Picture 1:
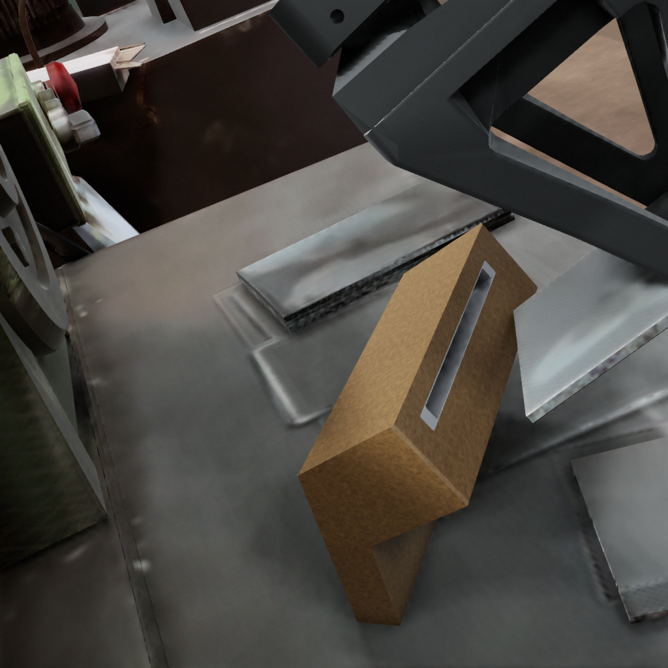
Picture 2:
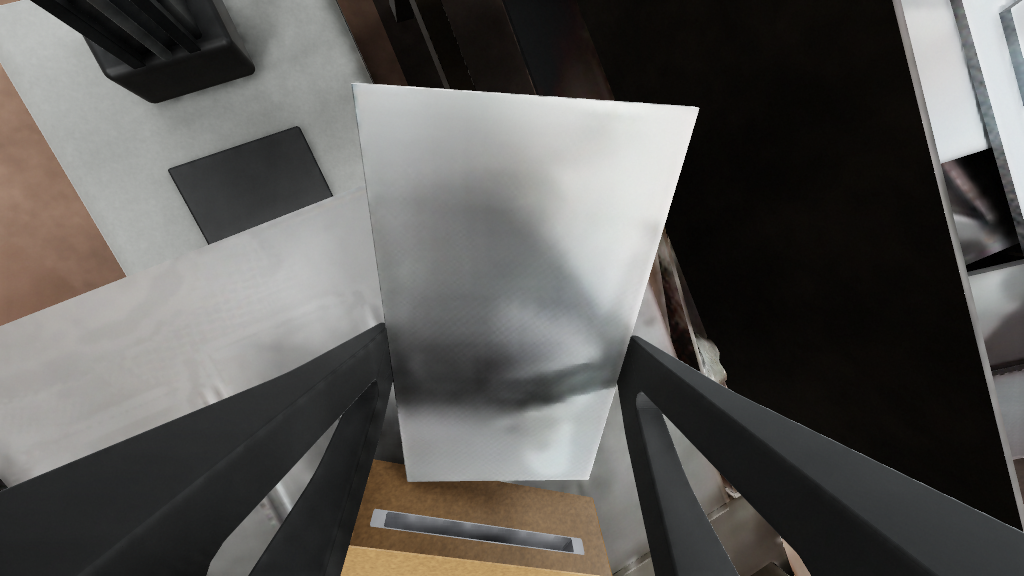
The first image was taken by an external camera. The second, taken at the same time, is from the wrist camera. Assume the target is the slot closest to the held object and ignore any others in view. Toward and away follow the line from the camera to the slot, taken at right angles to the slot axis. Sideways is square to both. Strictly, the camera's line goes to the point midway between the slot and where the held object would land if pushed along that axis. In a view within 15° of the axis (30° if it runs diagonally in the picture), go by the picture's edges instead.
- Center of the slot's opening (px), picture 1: [462, 336]
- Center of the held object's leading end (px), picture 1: [522, 360]
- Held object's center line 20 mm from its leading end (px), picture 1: [586, 313]
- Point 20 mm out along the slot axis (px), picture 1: [522, 302]
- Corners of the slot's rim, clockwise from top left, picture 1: [482, 267], [492, 279], [437, 419], [425, 406]
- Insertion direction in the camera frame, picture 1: [-0.66, 0.43, 0.62]
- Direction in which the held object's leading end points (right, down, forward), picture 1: [-0.71, 0.60, 0.37]
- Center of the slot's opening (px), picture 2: [484, 532]
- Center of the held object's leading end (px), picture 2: [499, 476]
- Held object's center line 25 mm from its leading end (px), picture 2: [503, 427]
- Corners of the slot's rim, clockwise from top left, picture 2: [387, 511], [571, 538], [574, 552], [383, 527]
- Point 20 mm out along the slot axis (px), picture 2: [507, 497]
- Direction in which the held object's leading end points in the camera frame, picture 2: [-0.07, 0.85, 0.52]
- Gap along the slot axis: 10 mm
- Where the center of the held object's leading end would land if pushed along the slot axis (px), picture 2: [489, 493]
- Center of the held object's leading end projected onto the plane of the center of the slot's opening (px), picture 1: [492, 376]
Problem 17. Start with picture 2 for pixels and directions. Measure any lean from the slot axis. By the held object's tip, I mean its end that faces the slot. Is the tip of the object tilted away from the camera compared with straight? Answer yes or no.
yes
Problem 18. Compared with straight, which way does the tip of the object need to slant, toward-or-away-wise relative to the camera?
Toward the camera
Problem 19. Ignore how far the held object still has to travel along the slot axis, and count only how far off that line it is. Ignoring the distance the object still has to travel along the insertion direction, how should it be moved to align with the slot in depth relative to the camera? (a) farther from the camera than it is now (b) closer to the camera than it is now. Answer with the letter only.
b
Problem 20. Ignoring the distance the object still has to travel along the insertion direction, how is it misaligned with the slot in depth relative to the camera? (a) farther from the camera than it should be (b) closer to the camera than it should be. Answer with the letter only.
a
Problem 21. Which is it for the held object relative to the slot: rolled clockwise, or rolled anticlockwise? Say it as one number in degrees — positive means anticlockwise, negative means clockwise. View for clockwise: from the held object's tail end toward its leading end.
0
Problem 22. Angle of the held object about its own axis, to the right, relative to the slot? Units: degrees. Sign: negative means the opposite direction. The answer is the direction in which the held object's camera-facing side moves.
0
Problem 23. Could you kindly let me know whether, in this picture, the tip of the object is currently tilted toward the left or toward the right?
The tip is tilted toward the right.
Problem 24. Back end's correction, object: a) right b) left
a
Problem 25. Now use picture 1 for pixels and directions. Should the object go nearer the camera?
Yes
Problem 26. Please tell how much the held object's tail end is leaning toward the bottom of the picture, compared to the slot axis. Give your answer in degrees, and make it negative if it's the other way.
-8
